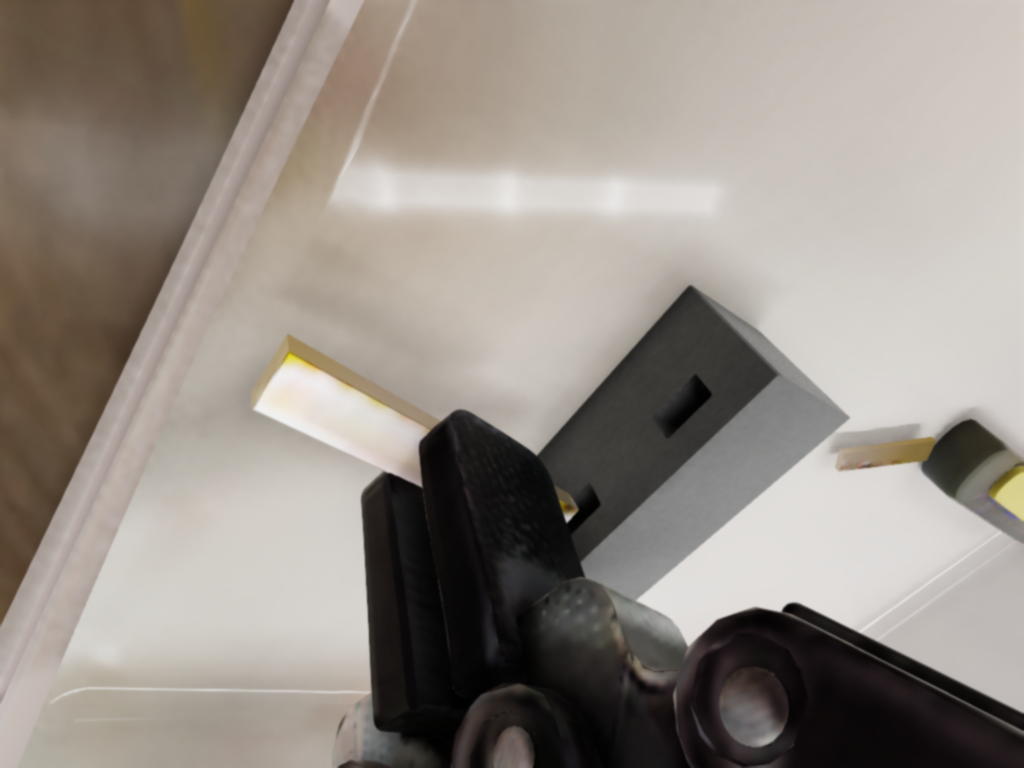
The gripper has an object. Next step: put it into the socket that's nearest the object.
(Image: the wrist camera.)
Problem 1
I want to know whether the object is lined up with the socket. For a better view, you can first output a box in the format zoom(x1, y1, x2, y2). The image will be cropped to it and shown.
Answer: zoom(490, 450, 620, 580)
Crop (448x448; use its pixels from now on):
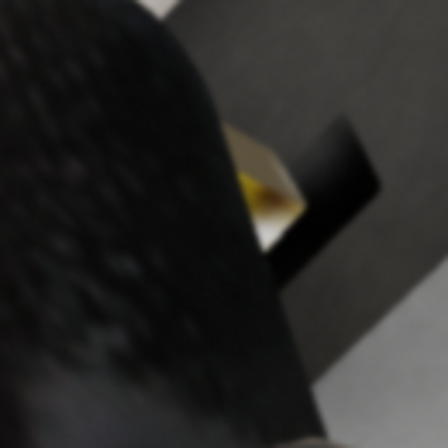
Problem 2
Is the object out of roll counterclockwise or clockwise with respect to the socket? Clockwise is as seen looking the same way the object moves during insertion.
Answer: counterclockwise
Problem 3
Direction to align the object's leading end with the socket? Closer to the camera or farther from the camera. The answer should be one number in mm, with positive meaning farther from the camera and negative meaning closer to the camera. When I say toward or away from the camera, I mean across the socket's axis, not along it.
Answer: 0.3
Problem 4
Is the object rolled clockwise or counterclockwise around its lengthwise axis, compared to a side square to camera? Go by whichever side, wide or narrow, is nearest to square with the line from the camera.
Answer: clockwise
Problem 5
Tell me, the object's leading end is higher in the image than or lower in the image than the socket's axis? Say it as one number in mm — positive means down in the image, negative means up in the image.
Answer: 2.5
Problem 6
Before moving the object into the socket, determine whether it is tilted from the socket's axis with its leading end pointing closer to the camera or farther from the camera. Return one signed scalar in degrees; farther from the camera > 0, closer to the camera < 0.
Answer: 4
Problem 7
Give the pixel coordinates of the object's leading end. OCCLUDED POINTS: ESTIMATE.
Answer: [235, 245]
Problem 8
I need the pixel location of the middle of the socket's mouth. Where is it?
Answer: [300, 211]
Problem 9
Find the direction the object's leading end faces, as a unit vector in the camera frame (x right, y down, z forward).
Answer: [0.67, 0.45, 0.58]
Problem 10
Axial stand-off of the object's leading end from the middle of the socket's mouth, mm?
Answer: 4.5 mm
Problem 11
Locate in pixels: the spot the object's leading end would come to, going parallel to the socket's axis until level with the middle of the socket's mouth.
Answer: [296, 258]
